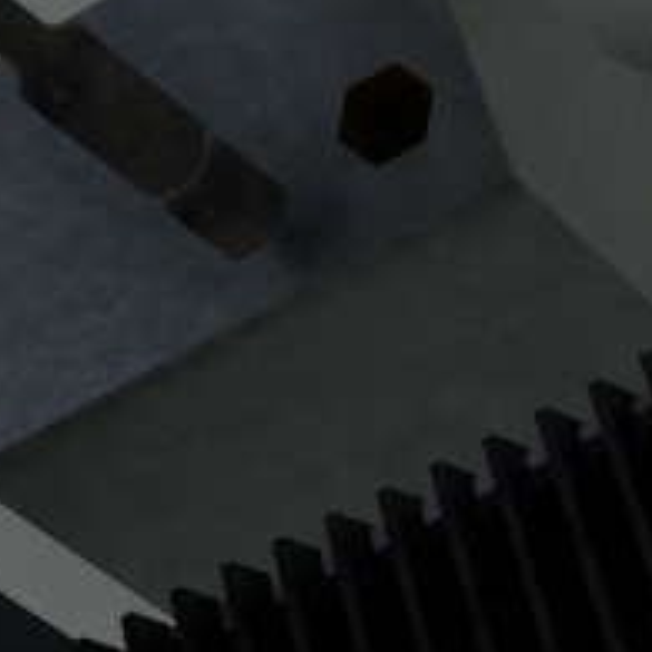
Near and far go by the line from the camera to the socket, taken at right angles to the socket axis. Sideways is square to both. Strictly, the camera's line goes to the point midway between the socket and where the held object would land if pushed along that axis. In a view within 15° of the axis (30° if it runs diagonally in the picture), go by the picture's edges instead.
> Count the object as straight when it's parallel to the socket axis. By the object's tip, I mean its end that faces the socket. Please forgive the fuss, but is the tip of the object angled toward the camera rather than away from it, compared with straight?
No

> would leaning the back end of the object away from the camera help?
yes

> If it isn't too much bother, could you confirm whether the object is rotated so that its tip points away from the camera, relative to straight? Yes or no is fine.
Yes

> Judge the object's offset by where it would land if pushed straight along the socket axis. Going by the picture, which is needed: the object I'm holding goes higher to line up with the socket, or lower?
higher

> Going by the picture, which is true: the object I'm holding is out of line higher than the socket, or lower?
lower
